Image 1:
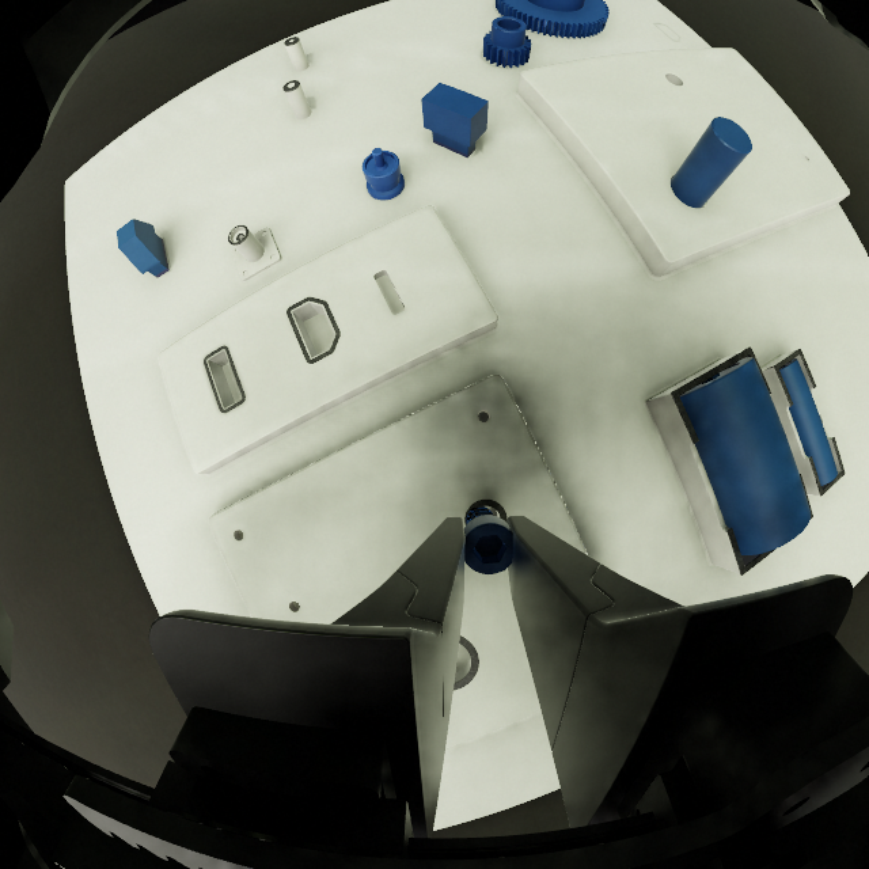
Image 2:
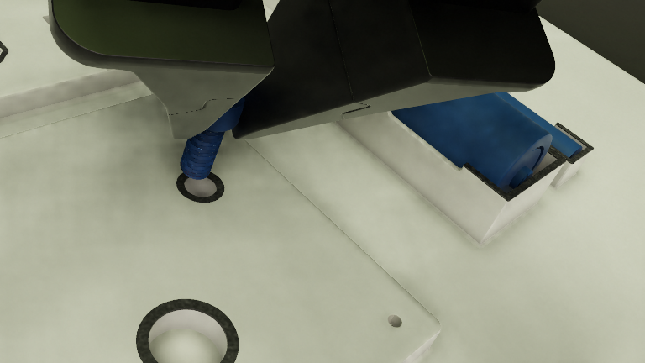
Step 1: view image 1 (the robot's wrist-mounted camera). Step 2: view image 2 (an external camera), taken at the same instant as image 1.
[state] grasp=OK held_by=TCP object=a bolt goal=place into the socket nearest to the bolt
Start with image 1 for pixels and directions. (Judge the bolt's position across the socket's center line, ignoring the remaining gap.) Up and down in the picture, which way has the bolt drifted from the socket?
Up
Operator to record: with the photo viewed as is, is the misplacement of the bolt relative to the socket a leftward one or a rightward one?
Leftward
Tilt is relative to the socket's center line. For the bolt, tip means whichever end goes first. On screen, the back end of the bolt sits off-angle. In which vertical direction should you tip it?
Up
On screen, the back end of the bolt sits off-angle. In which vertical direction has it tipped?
Down
